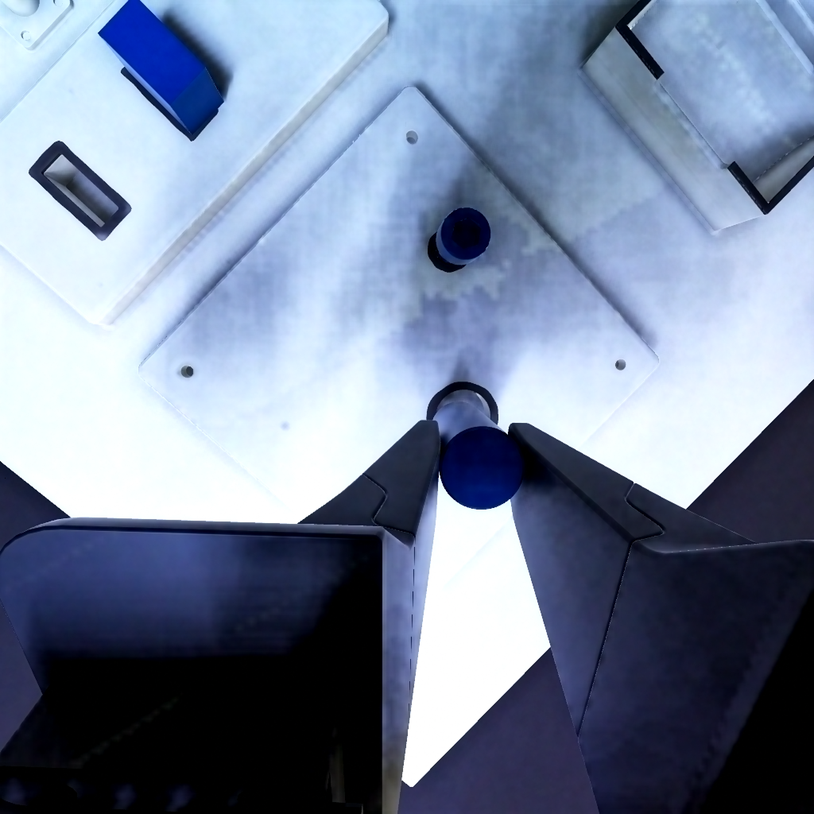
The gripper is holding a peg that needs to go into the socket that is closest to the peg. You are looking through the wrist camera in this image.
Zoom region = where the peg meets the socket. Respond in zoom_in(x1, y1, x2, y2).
zoom_in(380, 320, 610, 550)
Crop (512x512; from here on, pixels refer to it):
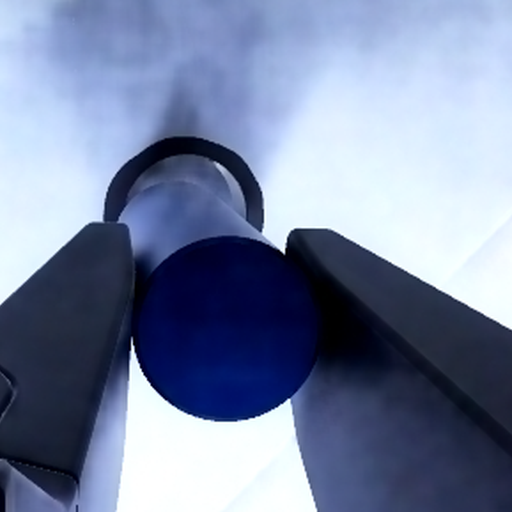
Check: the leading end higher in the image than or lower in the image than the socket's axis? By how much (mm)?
lower, 2.4 mm
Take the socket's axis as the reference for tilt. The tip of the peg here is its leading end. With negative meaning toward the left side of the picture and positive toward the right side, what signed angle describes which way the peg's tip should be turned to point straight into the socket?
-7°
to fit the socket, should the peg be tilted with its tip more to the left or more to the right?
left
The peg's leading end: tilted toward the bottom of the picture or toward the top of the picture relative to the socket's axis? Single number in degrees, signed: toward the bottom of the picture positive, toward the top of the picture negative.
1
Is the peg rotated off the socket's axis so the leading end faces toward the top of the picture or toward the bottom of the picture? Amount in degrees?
down, 1 deg
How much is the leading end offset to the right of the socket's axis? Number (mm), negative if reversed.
-2.5
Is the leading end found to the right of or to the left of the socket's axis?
left
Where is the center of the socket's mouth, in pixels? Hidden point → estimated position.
(186, 217)
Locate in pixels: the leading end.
(175, 242)
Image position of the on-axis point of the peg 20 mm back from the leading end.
(190, 268)
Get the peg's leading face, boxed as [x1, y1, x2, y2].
[113, 180, 237, 302]
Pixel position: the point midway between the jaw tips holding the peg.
(188, 275)
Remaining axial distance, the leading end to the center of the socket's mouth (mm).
Hard to tell when looking along the axis: about 0 to 8 mm. A side view would settle it.
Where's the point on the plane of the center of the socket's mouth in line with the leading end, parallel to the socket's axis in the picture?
(167, 235)
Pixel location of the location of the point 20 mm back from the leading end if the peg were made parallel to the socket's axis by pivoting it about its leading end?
(212, 271)
